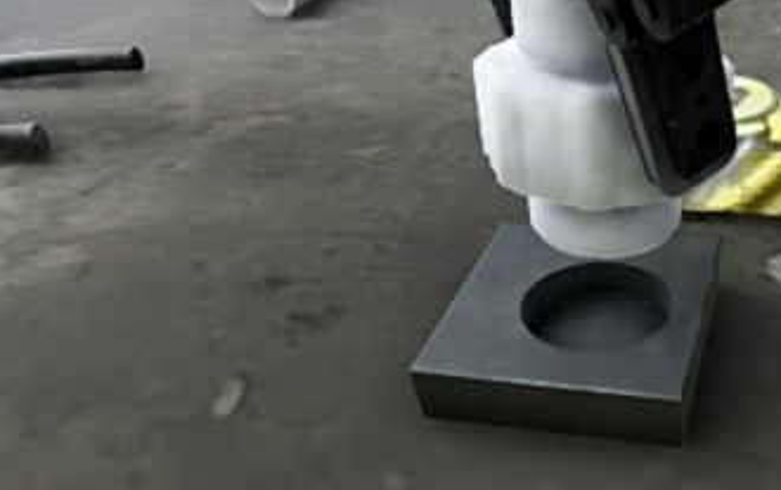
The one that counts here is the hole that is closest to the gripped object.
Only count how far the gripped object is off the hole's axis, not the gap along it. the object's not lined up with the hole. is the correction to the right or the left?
to the left

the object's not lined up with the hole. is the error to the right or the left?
to the right

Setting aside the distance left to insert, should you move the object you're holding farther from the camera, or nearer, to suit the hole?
Nearer

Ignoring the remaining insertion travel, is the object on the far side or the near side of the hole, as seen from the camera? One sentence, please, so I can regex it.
It is on the far side.

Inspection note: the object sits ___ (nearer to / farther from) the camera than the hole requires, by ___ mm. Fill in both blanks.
Farther from, 14.3 mm

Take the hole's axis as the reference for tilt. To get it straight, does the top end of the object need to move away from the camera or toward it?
Toward

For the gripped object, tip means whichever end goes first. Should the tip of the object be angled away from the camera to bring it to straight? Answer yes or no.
yes

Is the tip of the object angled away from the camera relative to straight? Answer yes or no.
no

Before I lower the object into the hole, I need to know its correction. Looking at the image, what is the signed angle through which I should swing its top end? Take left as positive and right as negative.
3°

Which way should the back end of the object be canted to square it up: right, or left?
It should be canted left.

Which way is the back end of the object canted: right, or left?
It's canted right.
